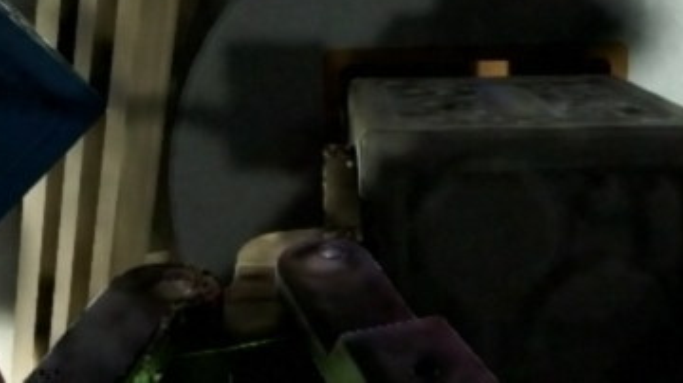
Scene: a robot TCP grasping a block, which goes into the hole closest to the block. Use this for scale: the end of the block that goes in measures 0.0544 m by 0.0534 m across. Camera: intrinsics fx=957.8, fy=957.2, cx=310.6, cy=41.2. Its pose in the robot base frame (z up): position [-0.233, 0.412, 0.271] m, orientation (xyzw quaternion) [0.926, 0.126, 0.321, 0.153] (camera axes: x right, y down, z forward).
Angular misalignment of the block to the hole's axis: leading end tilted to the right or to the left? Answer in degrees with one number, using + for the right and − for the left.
-4
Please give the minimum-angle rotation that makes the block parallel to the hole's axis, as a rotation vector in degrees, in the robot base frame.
[4, 0, 4]
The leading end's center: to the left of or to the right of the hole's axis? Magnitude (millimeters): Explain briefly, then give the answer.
Leading end at (482, 209), hole at (474, 192)
Gap along the axis ≈ 11.8 mm
Pushed straight in, it lands at (475, 189)
Its miss has a component of 1.9 px to the right
Scale that way ≈ 4.75 px/mm
Offset = 1.9 / 4.75 = 0.4 mm
So: Right, 0.4 mm
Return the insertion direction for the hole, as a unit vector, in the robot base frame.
[0.63, 0.00, -0.78]
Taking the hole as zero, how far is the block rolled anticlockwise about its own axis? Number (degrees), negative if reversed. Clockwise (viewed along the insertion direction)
-1
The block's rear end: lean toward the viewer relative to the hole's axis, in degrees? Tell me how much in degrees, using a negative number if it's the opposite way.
4
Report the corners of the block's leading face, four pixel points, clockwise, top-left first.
(347, 77), (618, 73), (614, 338), (351, 341)
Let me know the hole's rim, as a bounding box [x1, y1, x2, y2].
[338, 57, 611, 317]
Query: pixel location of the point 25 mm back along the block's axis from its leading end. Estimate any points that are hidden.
(507, 250)
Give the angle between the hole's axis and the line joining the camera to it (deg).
21°
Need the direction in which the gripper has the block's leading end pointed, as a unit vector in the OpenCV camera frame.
[0.01, -0.11, 0.99]
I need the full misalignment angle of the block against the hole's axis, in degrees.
6°
